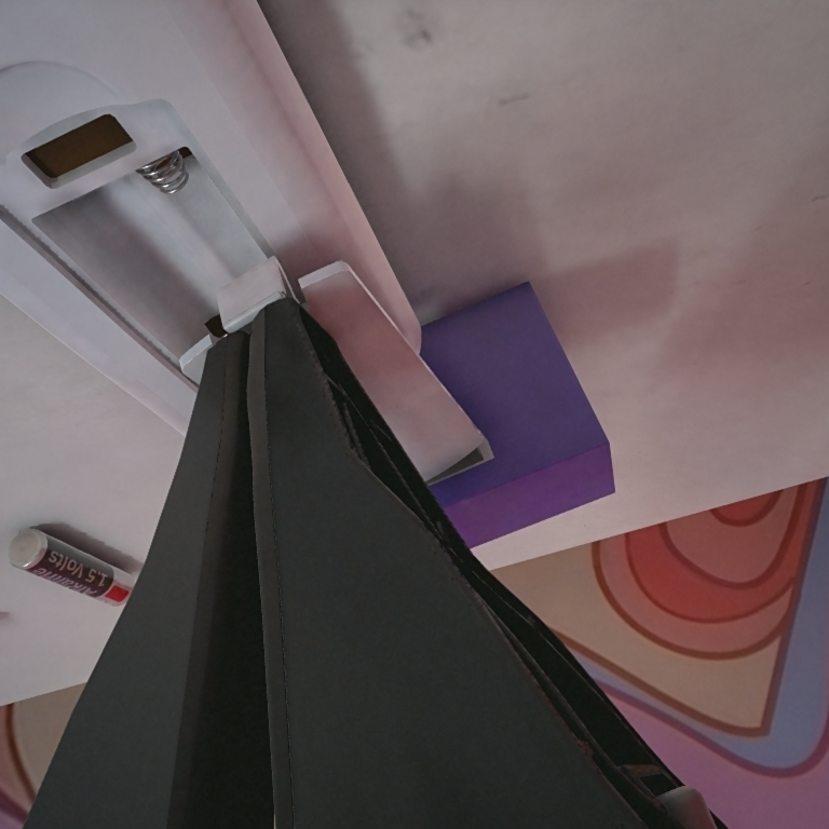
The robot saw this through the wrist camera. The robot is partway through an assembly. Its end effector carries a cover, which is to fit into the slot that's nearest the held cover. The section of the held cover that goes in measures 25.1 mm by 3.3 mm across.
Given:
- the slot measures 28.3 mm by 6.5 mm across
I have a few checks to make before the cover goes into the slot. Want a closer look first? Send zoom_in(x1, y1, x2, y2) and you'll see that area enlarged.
zoom_in(190, 210, 650, 670)
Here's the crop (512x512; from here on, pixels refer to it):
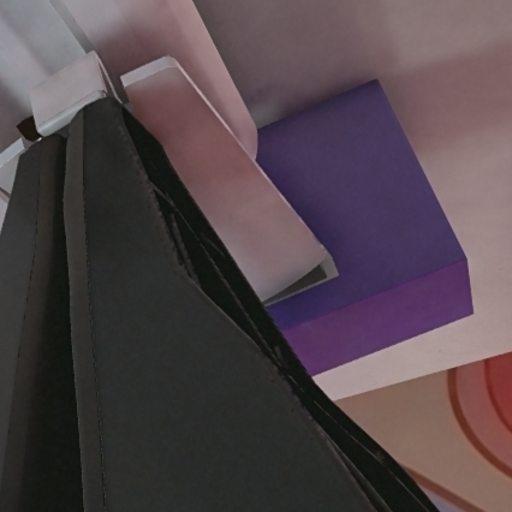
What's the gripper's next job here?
Tilt the cover's rear end 5° right and 2° up in the image, pivoting on its leading end. Turn it 5° clockwise, as seen from its rear end. Move the cover 3.8 mm left. Then slide it straight in.
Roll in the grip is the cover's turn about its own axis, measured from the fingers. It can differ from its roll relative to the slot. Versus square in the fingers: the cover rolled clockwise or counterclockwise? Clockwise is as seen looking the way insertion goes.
counterclockwise
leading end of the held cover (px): (267, 291)
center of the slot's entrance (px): (248, 293)
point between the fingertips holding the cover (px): (95, 158)
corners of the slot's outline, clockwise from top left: (171, 307), (316, 248), (328, 279), (179, 338)
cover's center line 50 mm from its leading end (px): (125, 160)
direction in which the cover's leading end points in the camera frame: [0.37, 0.39, 0.84]
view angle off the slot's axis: 28°
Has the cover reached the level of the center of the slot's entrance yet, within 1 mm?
yes
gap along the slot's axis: 0.5 mm
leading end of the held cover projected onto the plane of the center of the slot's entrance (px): (268, 292)
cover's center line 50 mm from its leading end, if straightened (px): (161, 139)
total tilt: 6°
